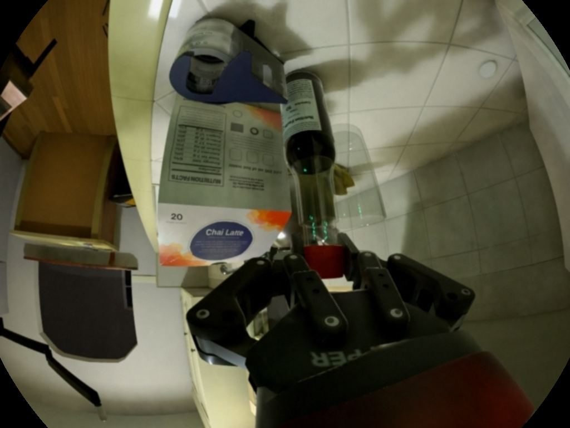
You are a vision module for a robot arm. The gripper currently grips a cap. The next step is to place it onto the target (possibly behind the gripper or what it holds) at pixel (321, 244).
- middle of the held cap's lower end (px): [321, 247]
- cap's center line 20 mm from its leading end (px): [321, 274]
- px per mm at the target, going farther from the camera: 0.1
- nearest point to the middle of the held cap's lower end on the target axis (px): [321, 248]
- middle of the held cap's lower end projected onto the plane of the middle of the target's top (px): [321, 243]
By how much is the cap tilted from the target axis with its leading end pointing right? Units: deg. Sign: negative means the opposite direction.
+3.9
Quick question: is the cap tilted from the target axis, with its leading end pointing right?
yes
